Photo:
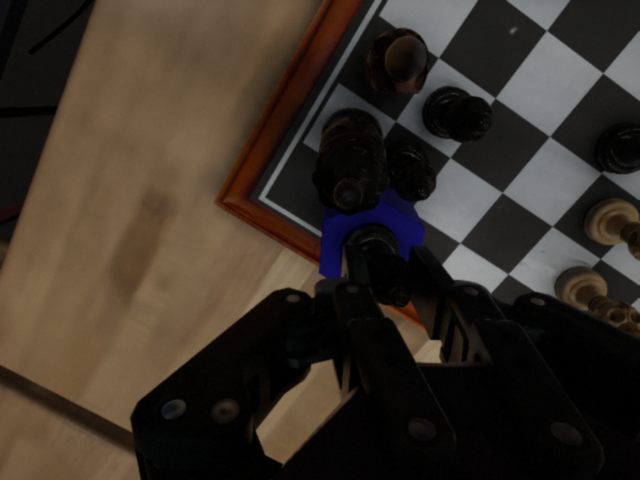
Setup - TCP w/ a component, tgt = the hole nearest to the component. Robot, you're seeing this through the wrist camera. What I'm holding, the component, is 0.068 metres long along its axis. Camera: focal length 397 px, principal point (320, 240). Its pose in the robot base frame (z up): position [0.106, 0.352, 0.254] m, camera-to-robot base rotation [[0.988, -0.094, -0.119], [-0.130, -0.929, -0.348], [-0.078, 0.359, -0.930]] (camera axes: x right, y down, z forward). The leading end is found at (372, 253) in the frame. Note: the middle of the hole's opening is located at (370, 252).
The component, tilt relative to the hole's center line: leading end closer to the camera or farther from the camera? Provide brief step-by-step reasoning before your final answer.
Leading end at (372, 253)
50 mm back along its center line: (390, 282)
If it were straight, that would be at (377, 303)
The difference has a component of 17.9 px closer to the camera
At about 2.24 px/mm, that's 17.9 / 2.24 = 8.0 mm
Its back end leans asin(8.0 / 50) = 9° that way, so its leading end points farther from the camera
Answer: Farther
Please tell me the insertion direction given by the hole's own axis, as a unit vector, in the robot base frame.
[0.00, 0.00, -1.00]
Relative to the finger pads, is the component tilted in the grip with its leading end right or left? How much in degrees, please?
Right, 1°
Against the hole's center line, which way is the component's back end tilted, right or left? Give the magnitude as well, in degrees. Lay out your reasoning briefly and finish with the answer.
Leading end at (372, 253)
50 mm back along its center line: (390, 282)
If it were straight, that would be at (377, 303)
The difference has a component of 15.0 px right
At about 2.56 px/mm, that's 15.0 / 2.56 = 5.9 mm
Its back end leans asin(5.9 / 50) = 7° that way, so its leading end points left
Answer: Right, 7°
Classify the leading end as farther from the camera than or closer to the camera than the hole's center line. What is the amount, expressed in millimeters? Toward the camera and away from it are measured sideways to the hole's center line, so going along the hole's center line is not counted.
Closer, 1.0 mm
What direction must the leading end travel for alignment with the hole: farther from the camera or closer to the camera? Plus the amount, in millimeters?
Farther, 1.0 mm
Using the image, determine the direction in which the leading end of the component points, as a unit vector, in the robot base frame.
[-0.12, -0.16, -0.98]
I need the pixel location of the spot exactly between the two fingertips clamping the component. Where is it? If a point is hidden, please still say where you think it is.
(383, 265)
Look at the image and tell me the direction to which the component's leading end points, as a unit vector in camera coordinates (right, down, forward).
[-0.02, -0.19, 0.98]
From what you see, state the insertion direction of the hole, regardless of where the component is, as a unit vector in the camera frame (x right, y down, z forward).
[0.08, -0.36, 0.93]
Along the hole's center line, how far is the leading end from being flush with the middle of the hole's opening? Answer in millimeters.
4.6 mm
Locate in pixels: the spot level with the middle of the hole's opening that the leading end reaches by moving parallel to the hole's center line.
(371, 250)
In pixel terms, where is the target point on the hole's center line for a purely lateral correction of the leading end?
(370, 255)
